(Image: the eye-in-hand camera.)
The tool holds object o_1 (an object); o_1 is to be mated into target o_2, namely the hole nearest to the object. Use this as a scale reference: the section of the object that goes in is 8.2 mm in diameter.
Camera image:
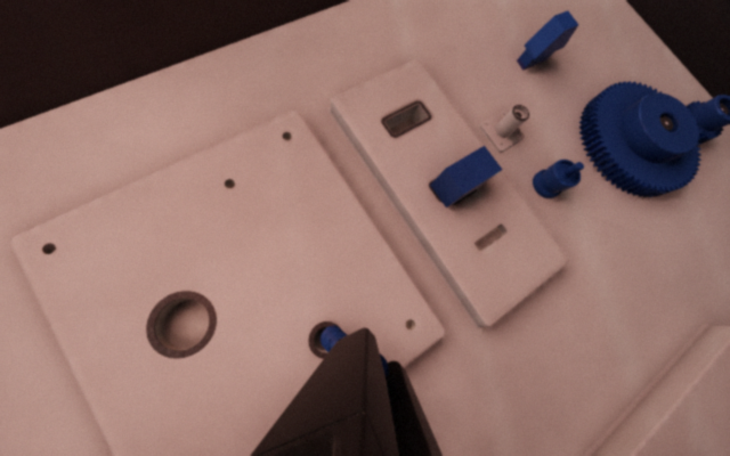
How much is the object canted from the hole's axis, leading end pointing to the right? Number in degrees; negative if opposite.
-18.6

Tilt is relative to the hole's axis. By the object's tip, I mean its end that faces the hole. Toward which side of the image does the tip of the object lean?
Left

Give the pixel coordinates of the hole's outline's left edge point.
(313, 339)

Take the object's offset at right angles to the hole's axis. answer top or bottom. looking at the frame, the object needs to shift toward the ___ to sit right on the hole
bottom

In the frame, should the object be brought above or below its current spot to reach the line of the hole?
Below

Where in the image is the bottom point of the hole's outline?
(326, 353)

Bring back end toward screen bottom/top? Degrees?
Toward screen top, 19.4°

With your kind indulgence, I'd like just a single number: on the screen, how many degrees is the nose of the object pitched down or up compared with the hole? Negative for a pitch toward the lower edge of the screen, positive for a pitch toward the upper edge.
+19.4°

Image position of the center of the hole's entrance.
(326, 339)

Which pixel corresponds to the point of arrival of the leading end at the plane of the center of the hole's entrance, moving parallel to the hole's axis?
(330, 335)

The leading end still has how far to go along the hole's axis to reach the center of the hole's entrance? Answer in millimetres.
Unclear from nearly end-on: about 0 to 9 mm. A look from the side would help.

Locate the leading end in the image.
(330, 336)

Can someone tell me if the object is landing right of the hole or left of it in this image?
It's landing right of it.
